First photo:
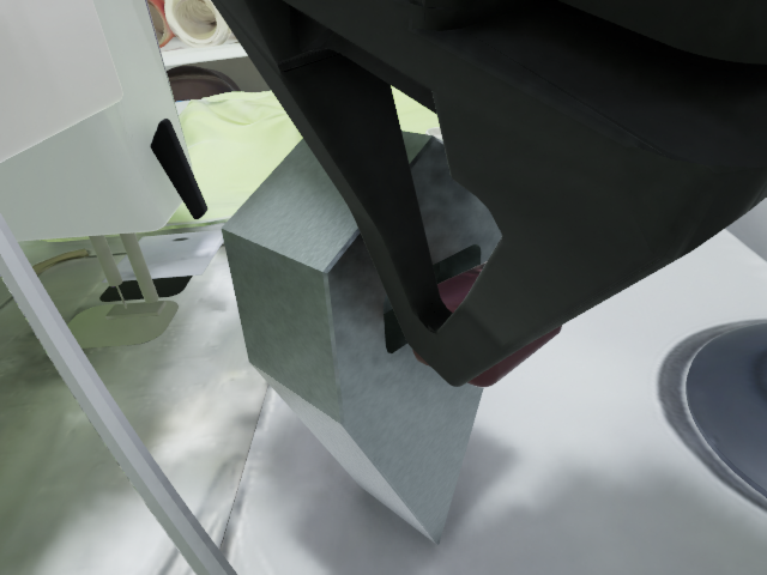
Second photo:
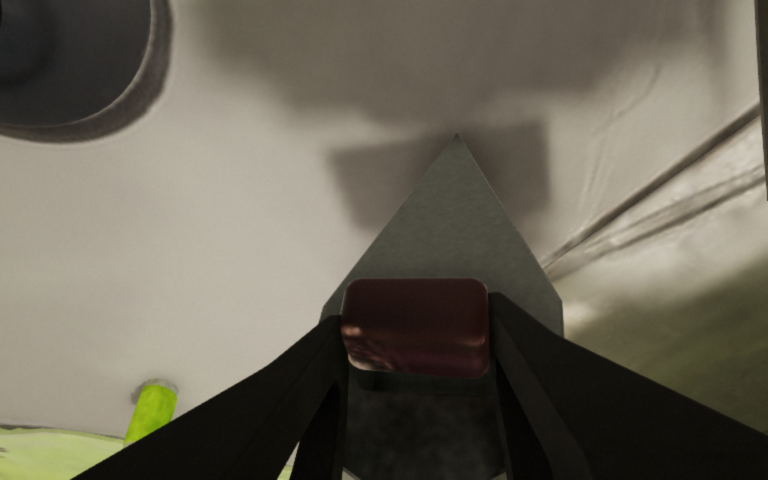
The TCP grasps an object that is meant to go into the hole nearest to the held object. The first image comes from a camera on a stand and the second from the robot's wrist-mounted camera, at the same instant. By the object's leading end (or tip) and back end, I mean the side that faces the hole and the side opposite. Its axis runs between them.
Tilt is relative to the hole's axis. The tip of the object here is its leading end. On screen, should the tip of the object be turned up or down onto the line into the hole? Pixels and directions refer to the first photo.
up

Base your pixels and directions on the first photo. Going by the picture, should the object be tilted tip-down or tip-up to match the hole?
tip-up

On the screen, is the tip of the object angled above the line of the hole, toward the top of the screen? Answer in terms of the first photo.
No

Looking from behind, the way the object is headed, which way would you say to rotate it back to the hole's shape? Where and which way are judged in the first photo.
Counterclockwise.

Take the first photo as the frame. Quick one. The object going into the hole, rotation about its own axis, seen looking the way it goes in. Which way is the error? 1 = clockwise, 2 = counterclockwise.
1

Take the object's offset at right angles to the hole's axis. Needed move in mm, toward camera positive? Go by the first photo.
2 mm

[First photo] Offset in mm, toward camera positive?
-2 mm

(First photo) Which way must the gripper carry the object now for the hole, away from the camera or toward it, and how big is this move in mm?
Toward the camera, 2 mm.

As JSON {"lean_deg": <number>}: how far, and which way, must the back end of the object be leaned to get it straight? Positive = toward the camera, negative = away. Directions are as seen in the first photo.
{"lean_deg": -7}

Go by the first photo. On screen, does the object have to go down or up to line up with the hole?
Up
